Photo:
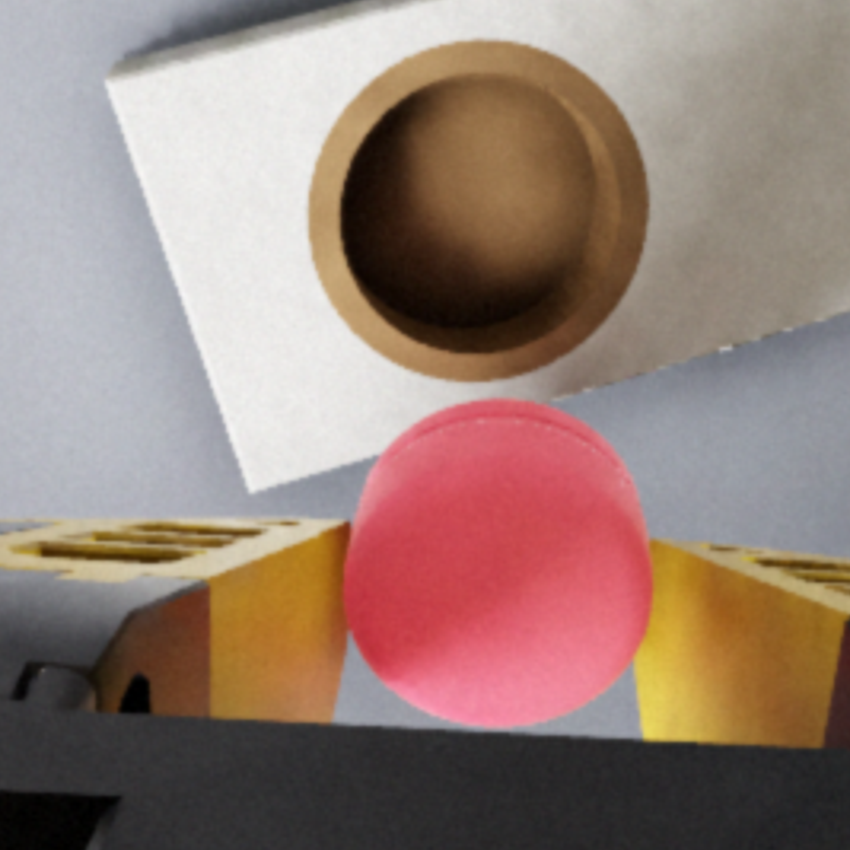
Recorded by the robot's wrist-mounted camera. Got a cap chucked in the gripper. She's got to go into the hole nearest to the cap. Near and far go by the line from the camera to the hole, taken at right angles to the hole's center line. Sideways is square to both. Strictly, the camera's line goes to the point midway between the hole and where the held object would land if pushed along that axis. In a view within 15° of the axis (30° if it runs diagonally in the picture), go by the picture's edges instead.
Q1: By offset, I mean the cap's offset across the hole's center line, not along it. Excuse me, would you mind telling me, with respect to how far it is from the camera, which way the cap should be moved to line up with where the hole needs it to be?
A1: Nearer the camera

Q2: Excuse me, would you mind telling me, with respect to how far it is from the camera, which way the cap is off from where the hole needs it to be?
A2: Too far from the camera

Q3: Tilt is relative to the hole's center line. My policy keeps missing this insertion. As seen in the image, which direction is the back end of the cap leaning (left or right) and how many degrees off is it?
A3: Left, 12 degrees

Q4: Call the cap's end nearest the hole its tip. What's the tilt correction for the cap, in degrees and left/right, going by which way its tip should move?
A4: 12° left

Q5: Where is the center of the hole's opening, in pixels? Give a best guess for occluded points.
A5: x=483, y=219

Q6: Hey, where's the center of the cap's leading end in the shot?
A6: x=500, y=526

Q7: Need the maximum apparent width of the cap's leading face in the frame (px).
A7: 283

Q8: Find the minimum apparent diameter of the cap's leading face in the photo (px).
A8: 247

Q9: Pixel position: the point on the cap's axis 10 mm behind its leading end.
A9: x=499, y=573

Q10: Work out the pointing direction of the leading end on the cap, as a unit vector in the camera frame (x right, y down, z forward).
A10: [-0.02, -0.40, 0.92]

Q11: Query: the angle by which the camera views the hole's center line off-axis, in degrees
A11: 17

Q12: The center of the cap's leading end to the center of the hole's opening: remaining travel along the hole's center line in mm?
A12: 16.0 mm

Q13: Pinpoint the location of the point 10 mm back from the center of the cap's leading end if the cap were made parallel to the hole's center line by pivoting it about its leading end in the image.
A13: x=520, y=568

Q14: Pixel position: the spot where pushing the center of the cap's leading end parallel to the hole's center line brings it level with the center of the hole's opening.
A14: x=473, y=468

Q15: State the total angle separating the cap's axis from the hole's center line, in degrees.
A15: 13
